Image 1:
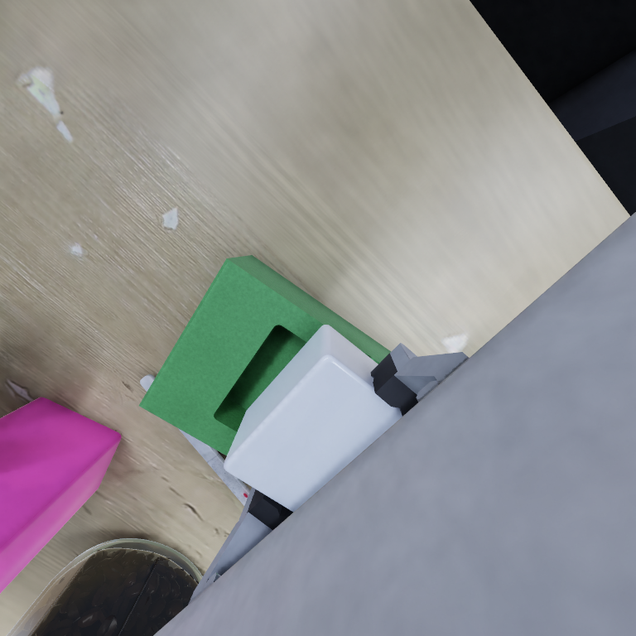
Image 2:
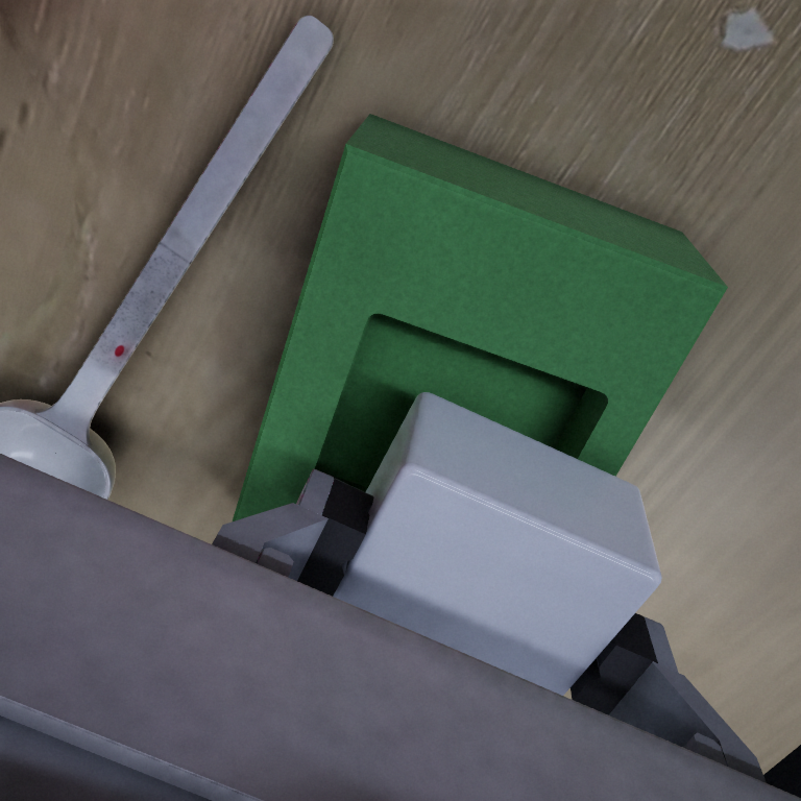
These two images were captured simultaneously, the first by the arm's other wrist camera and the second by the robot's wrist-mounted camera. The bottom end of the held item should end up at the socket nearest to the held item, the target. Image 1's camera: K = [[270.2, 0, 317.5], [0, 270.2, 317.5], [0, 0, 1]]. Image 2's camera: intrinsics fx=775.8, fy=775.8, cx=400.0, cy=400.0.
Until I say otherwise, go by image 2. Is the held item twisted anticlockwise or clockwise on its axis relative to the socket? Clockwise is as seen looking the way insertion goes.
Clockwise

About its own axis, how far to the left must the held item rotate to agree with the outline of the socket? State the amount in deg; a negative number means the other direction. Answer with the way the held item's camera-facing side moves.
5

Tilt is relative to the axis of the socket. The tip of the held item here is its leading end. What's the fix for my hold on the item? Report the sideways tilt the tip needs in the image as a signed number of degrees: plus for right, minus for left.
-2°

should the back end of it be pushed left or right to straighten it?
right

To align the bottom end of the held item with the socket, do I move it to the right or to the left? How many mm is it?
7.7 mm left

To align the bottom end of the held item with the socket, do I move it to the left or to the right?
Left

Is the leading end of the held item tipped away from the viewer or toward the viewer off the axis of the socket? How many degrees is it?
1° toward

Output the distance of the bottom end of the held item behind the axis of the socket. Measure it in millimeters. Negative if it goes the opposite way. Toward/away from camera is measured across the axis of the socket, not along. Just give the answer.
15.5

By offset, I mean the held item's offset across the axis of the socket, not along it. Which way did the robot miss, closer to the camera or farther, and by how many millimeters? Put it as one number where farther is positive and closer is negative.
+15.5 mm
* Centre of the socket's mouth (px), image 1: x=295, y=405
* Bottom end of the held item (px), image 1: x=332, y=406
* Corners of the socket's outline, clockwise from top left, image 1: x=277, y=322, x=382, y=392, x=310, y=475, x=211, y=417
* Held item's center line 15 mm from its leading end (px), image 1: x=334, y=430
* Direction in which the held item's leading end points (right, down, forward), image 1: [0.01, -0.30, 0.95]
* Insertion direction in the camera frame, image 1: [0.02, -0.26, 0.97]
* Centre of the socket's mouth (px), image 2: x=447, y=455
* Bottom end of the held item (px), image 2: x=478, y=525
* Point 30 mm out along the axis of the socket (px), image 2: x=442, y=534
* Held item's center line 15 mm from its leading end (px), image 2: x=475, y=567
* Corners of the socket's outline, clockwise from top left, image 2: x=370, y=310, x=612, y=396, x=511, y=577, x=300, y=508
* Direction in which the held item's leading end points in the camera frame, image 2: [0.12, -0.49, 0.86]
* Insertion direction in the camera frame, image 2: [0.08, -0.47, 0.88]
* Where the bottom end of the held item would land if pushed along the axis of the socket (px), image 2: x=478, y=509
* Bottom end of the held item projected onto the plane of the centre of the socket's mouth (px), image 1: x=332, y=398
